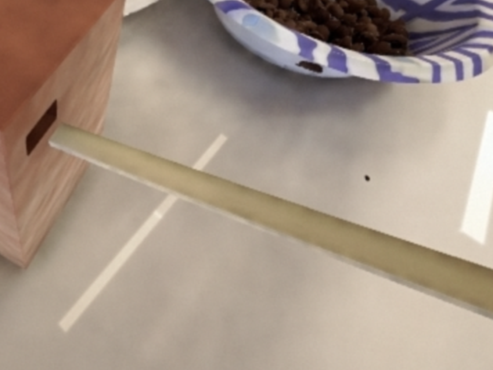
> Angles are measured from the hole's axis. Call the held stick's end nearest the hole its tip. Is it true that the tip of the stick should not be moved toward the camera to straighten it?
No
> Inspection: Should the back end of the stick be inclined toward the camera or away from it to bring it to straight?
The back end should be inclined 19° away from the camera.
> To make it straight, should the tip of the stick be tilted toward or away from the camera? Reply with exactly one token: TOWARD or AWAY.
TOWARD
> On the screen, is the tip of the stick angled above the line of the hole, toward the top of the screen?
No
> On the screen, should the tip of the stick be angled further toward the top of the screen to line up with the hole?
Yes
